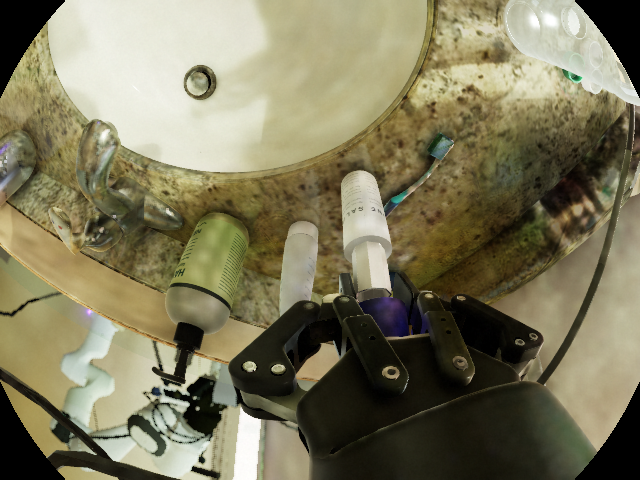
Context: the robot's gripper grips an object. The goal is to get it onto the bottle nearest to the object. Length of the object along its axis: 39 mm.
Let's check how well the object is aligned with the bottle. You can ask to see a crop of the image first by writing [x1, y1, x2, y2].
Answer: [340, 260, 440, 360]
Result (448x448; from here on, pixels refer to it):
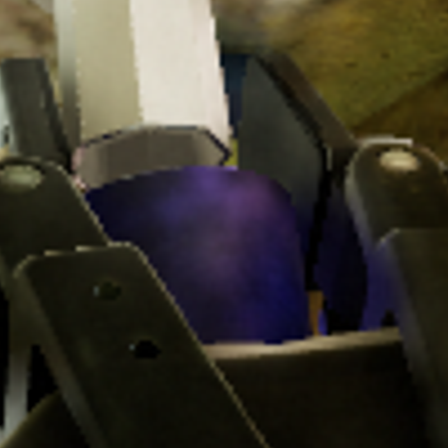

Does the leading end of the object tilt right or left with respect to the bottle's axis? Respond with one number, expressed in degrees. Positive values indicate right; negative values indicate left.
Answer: -1

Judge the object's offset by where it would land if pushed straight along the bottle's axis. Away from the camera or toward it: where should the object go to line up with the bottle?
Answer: Toward it

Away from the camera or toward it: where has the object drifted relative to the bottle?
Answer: Away from it

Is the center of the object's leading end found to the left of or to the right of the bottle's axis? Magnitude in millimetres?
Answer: right, 2 mm

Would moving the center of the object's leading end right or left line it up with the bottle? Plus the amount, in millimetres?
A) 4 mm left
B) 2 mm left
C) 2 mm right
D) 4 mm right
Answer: B
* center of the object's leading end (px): [170, 224]
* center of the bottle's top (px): [149, 164]
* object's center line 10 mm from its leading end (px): [177, 288]
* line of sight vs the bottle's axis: 62°
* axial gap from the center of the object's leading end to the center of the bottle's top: 7 mm
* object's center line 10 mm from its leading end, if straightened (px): [176, 289]
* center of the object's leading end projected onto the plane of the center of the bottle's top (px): [166, 183]
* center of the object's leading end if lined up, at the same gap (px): [153, 206]
